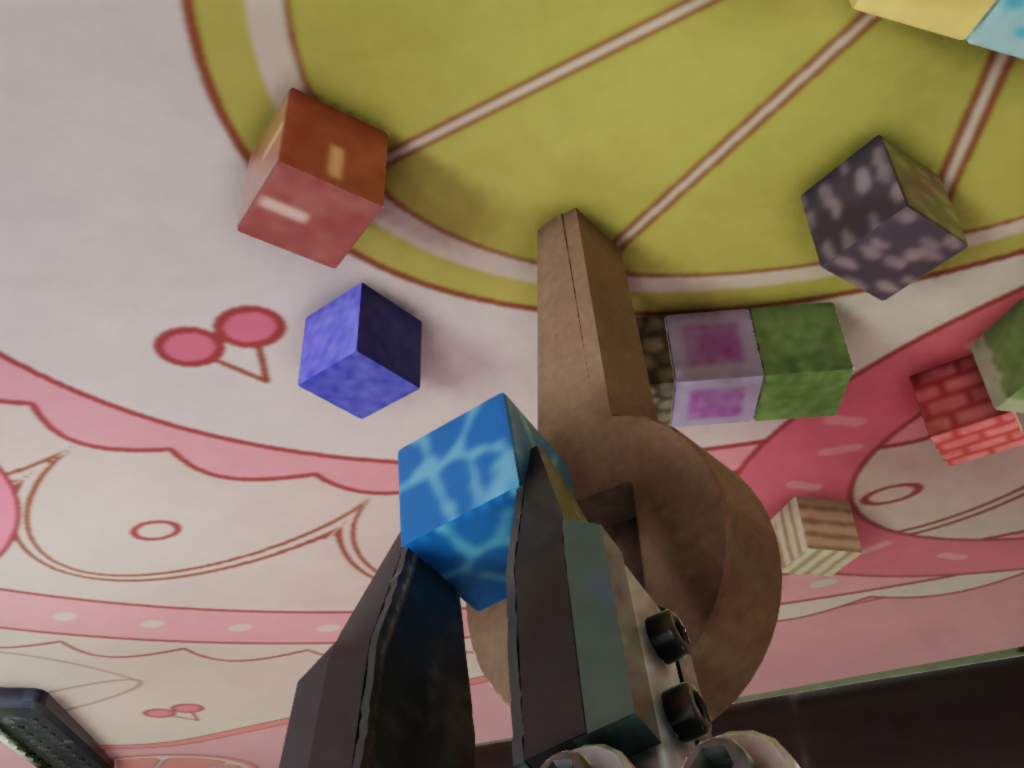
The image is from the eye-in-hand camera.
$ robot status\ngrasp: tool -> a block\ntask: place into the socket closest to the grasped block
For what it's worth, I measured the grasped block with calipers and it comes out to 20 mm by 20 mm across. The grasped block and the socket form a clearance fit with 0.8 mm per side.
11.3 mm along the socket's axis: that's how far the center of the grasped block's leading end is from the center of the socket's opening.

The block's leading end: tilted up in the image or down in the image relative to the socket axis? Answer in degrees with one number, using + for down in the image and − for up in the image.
+13

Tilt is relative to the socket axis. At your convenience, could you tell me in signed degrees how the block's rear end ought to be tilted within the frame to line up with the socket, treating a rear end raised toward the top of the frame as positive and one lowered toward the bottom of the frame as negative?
-13°

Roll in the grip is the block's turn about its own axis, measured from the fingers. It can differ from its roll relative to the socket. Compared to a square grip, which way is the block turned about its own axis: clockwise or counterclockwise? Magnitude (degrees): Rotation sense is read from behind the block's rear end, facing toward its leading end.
1° clockwise

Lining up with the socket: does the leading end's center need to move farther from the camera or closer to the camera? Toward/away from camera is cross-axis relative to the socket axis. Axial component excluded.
closer

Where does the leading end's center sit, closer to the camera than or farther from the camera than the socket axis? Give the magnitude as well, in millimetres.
3.3 mm farther

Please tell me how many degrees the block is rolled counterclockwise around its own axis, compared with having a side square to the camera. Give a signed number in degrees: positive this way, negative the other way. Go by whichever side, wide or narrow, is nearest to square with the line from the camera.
-26

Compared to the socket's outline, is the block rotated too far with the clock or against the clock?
against

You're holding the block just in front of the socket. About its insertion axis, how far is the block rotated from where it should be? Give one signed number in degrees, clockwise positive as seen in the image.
-13°
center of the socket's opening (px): (583, 560)
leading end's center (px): (524, 536)
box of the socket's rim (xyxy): [528, 479, 647, 641]
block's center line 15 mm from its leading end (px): (472, 484)
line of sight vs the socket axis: 40°
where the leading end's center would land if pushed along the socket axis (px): (567, 558)
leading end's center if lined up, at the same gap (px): (540, 538)
